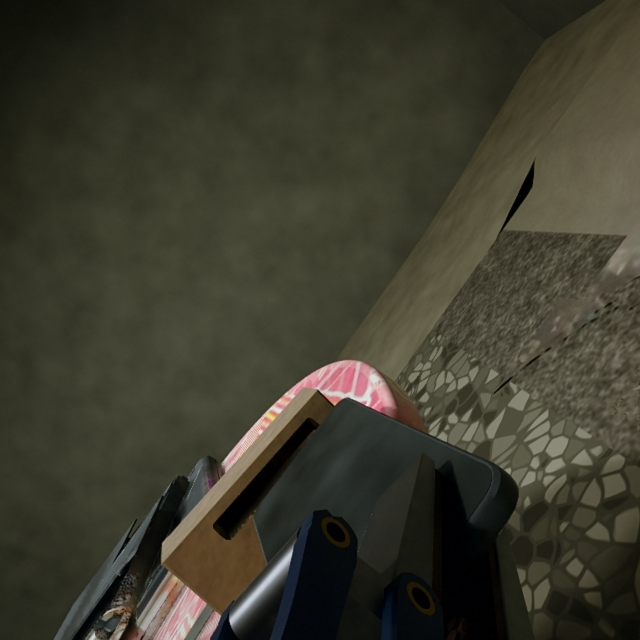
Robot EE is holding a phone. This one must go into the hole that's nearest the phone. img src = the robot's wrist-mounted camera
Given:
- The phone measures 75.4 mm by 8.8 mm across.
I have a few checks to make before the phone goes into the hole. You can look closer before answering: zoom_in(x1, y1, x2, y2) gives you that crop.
zoom_in(190, 310, 480, 600)
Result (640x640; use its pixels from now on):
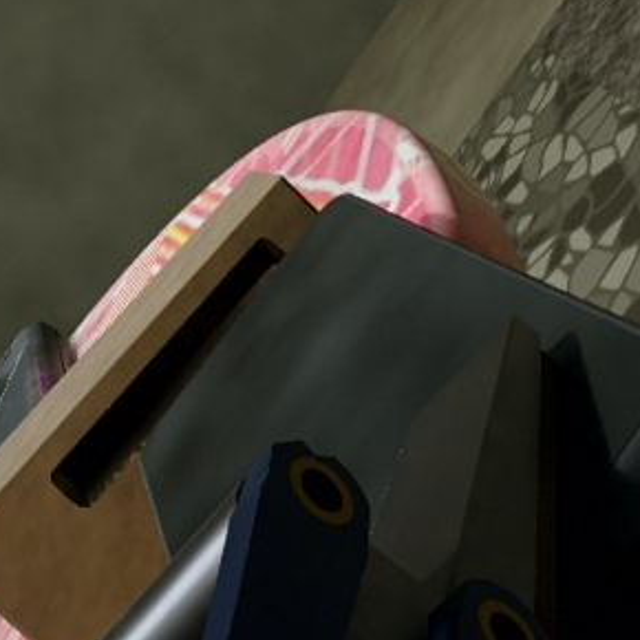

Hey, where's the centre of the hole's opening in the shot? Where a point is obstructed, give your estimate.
(176, 369)

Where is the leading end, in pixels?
(250, 326)

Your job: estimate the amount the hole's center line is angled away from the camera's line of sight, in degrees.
14°

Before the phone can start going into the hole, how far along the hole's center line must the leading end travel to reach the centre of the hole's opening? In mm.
Hard to tell from nearly end-on: about 26 to 60 mm. A side view would settle it.

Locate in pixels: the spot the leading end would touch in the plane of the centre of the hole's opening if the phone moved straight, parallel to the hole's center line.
(220, 306)

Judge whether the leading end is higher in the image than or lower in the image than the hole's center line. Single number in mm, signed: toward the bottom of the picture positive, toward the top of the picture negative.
-15

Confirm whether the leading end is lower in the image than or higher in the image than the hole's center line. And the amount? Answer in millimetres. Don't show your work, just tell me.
Higher, 15 mm

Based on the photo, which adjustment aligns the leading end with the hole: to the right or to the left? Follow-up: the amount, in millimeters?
Left, 11 mm

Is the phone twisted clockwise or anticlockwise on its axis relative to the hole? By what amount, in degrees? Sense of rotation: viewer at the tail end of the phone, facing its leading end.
Anticlockwise, 5°

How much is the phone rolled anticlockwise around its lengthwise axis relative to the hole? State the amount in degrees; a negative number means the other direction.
5

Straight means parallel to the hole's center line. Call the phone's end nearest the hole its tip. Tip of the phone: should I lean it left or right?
Left.

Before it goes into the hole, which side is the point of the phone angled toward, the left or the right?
It's angled toward the right.

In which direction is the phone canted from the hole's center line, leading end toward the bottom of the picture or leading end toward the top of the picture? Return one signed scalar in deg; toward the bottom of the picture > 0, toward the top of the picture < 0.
-4

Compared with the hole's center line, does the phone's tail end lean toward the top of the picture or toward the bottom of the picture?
Down
